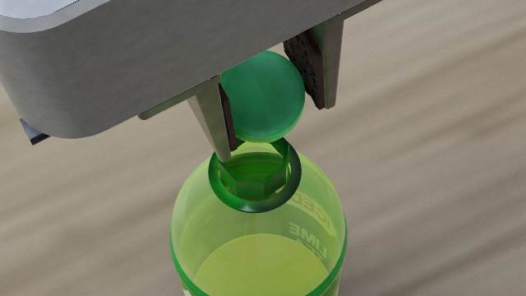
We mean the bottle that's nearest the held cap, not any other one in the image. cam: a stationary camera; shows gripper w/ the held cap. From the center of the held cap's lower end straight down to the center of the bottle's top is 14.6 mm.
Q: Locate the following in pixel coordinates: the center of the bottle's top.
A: (253, 152)

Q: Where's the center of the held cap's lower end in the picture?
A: (259, 101)

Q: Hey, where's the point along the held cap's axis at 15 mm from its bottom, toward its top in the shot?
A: (260, 92)

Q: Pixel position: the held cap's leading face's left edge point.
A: (215, 102)

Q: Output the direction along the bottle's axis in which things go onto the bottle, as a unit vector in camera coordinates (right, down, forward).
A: [0.02, 0.48, 0.88]

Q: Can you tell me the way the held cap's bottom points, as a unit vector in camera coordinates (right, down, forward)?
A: [-0.03, 0.16, 0.99]

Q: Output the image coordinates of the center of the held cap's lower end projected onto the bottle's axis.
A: (252, 131)

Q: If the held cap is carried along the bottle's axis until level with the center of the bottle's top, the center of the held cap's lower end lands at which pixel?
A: (260, 122)

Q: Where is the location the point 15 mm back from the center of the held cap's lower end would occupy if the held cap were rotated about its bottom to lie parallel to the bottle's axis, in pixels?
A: (258, 78)

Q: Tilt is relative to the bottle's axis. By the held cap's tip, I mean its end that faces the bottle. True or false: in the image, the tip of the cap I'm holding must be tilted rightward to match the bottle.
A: True

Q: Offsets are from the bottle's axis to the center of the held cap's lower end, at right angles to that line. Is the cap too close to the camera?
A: No.

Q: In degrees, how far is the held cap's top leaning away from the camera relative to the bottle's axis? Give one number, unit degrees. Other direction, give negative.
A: -19

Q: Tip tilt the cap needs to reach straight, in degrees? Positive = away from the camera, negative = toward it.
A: -19°
